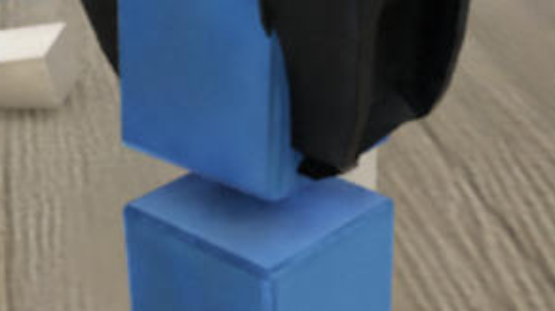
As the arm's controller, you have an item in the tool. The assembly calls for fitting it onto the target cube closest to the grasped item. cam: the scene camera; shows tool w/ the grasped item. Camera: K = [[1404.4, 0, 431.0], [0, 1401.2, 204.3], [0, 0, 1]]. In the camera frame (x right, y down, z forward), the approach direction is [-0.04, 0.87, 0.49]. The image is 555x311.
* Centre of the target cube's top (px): [259, 201]
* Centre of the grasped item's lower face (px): [257, 144]
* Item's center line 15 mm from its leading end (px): [260, 49]
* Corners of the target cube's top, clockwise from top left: [116, 204], [251, 138], [399, 198], [269, 275]
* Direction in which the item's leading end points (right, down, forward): [-0.08, 0.89, 0.45]
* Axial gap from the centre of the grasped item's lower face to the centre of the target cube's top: 5.4 mm
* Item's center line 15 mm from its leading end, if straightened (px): [255, 51]
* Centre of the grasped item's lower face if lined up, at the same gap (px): [258, 168]
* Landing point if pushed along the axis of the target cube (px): [258, 175]
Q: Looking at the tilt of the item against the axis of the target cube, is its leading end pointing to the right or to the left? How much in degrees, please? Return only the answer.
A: Left, 3°
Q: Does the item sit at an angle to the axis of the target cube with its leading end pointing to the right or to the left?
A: Left
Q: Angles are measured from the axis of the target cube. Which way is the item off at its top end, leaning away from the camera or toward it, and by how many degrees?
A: Away from the camera, 2°
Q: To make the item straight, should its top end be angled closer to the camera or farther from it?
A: It should be angled closer to the camera.
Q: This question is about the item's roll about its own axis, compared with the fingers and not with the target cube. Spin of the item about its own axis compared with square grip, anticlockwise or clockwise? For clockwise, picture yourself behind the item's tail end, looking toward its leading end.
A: Anticlockwise
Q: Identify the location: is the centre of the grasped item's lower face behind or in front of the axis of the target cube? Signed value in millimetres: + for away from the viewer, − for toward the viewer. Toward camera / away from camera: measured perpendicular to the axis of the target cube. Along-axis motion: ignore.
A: 7.9
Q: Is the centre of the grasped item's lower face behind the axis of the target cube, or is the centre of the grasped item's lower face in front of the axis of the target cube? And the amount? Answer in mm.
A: Behind, 7.9 mm
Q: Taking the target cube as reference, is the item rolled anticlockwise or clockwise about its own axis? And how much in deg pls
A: Anticlockwise, 5°
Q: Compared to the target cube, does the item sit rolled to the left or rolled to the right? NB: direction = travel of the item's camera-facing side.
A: Right
